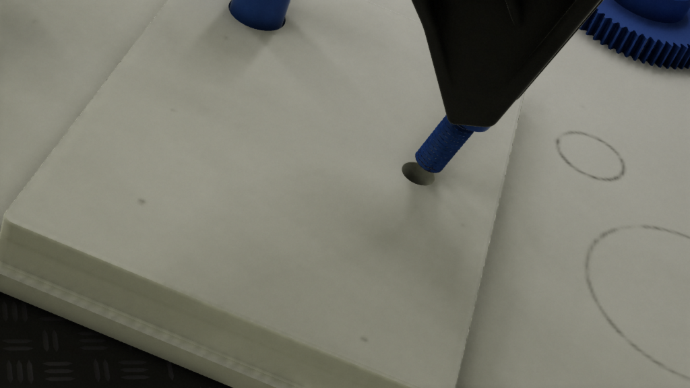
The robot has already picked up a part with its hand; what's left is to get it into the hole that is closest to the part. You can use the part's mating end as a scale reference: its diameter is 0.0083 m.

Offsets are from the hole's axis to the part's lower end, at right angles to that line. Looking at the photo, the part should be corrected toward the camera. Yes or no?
Yes
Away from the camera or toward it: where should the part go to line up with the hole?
Toward it
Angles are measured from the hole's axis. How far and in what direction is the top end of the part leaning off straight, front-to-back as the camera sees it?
4° toward the camera
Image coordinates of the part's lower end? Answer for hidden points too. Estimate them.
(428, 161)
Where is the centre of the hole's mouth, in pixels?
(418, 173)
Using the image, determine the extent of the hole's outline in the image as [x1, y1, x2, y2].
[402, 162, 434, 184]
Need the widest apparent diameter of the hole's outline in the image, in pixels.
34 px
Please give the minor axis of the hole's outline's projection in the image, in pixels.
20 px
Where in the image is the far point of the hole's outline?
(422, 164)
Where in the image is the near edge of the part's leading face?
(424, 170)
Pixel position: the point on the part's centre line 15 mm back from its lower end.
(458, 125)
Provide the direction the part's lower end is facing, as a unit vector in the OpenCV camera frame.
[-0.46, 0.59, 0.66]
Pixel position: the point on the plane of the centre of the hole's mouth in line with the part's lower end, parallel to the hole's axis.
(423, 172)
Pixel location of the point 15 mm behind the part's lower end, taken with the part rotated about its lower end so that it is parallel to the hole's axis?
(449, 117)
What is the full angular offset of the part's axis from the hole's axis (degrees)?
12°
